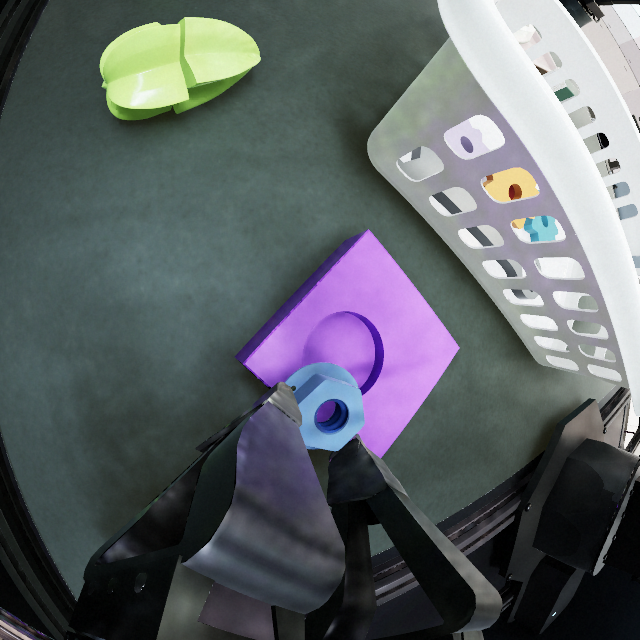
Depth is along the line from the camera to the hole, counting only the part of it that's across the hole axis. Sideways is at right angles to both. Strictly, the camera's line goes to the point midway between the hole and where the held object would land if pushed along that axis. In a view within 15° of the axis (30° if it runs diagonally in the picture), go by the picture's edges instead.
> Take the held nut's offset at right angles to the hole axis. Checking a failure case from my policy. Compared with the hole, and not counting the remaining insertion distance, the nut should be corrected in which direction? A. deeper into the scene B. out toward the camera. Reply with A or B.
A
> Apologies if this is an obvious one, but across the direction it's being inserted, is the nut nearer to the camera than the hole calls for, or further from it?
nearer
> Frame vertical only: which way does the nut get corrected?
Toward the top
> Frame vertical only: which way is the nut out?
Toward the bottom
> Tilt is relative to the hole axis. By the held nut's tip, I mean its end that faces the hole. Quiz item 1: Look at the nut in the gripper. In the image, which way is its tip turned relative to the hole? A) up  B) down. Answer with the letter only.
A
